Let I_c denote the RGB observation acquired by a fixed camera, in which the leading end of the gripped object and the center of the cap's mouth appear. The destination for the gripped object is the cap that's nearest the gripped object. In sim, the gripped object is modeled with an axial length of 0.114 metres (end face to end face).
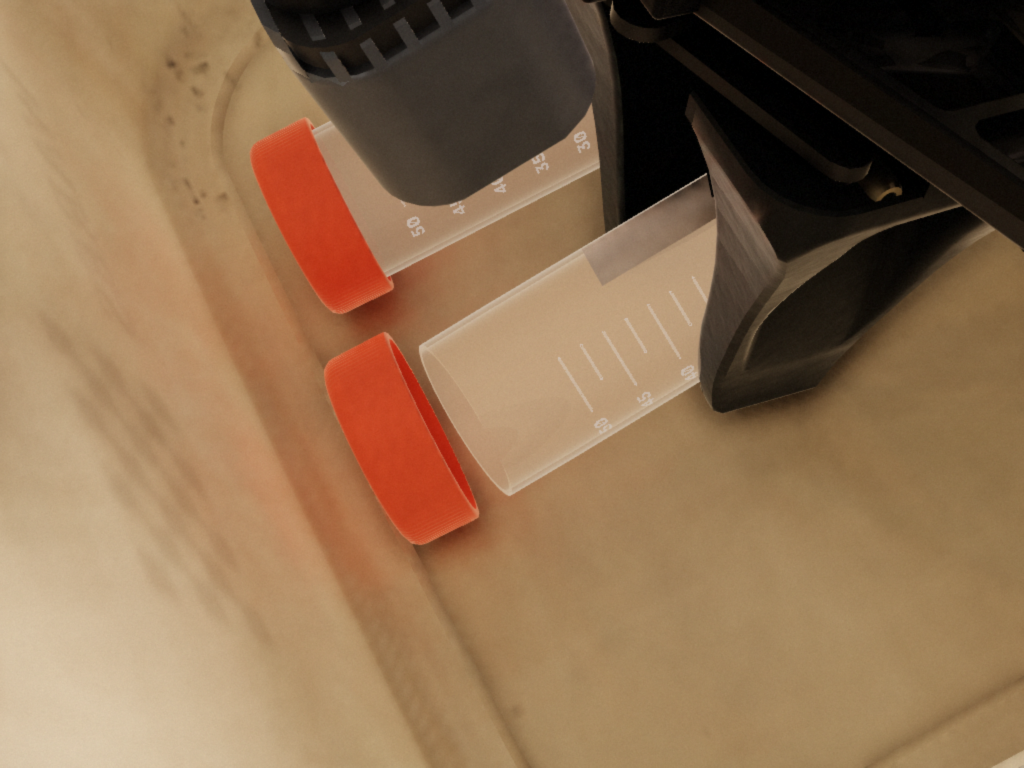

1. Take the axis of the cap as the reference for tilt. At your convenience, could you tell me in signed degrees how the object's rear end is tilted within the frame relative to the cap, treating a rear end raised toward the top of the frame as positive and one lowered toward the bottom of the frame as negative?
+4.1°
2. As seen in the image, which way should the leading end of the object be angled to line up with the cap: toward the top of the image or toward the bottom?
top
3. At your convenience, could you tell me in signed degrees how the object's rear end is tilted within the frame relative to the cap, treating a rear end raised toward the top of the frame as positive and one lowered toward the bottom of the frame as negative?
+4.1°
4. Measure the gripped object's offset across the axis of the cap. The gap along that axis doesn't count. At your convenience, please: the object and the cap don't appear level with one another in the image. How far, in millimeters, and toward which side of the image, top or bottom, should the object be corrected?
Toward the top, 1.9 mm
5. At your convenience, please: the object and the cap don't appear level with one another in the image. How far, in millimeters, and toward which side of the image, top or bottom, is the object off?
Toward the bottom, 1.9 mm
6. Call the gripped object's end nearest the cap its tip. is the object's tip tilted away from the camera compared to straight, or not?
yes
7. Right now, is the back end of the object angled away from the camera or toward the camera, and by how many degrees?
Toward the camera, 5.9 degrees
